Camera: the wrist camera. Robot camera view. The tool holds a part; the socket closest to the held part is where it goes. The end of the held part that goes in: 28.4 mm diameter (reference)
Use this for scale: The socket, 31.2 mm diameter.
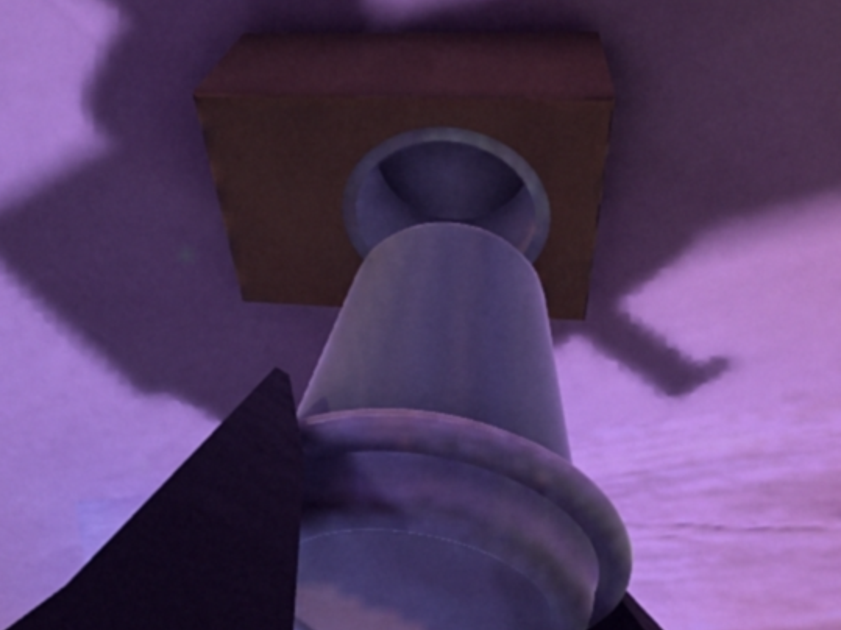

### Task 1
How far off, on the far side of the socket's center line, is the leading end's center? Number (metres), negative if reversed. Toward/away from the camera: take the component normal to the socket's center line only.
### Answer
-0.0087

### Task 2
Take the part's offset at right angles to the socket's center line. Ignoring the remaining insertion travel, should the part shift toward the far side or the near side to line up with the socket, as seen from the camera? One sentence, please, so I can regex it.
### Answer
It should shift toward the far side.

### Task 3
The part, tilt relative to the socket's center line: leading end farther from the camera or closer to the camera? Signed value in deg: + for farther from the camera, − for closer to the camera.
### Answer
-0.8

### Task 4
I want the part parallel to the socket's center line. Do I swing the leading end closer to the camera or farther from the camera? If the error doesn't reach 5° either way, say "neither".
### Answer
neither

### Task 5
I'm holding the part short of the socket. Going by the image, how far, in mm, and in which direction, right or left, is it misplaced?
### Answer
2.1 mm, right

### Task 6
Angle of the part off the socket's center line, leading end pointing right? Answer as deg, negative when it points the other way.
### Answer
0.3
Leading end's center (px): (449, 290)
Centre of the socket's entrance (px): (444, 219)
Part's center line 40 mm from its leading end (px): (411, 590)
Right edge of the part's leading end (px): (540, 303)
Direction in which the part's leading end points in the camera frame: [0.15, -0.59, 0.80]
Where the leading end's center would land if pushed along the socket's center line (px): (462, 178)
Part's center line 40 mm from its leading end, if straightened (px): (414, 587)
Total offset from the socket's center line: 0.0089 m
